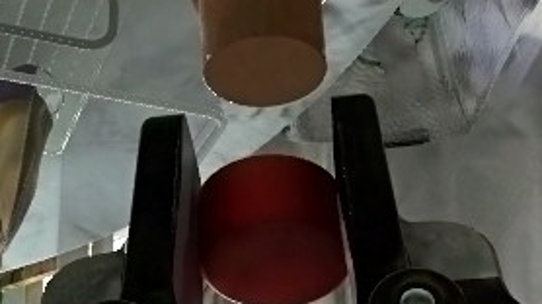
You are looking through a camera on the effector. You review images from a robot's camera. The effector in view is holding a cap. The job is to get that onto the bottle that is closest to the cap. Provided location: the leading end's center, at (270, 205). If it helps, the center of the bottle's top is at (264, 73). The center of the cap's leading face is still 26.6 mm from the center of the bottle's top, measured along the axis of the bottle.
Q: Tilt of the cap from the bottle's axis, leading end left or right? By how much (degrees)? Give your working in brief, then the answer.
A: Leading end at (270, 205)
10 mm back along its center line: (271, 255)
If it were straight, that would be at (273, 261)
The difference has a component of 1.0 px left
At about 6.37 px/mm, that's 1.0 / 6.37 = 0.2 mm
Its back end leans asin(0.2 / 10) = 1° that way, so its leading end points right
=> 1 degree right
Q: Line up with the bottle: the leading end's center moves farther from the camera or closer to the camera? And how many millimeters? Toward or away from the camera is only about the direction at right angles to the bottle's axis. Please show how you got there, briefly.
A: Leading end at (270, 205), bottle at (264, 73)
Gap along the axis ≈ 26.6 mm
Pushed straight on, it lands at (263, 72)
Its miss has a component of 1.4 px closer to the camera
Scale that way ≈ 3.19 px/mm
Offset = 1.4 / 3.19 = 0.4 mm
=> 0.4 mm farther
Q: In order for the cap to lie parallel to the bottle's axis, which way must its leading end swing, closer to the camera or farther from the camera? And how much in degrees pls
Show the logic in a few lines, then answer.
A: Leading end at (270, 205)
10 mm back along its center line: (271, 255)
If it were straight, that would be at (273, 261)
The difference has a component of 5.3 px closer to the camera
At about 2.59 px/mm, that's 5.3 / 2.59 = 2.0 mm
Its back end leans asin(2.0 / 10) = 12° that way, so its leading end points farther from the camera
=> 12 degrees closer
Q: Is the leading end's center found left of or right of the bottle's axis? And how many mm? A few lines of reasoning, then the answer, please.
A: Leading end at (270, 205), bottle at (264, 73)
Gap along the axis ≈ 26.6 mm
Pushed straight on, it lands at (263, 72)
Its miss has a component of 1.6 px left
Scale that way ≈ 5.58 px/mm
Offset = 1.6 / 5.58 = 0.3 mm
=> 0.3 mm left
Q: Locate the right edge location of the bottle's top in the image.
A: (328, 70)
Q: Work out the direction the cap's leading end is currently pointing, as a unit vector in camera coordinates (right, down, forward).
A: [-0.01, -0.71, 0.70]
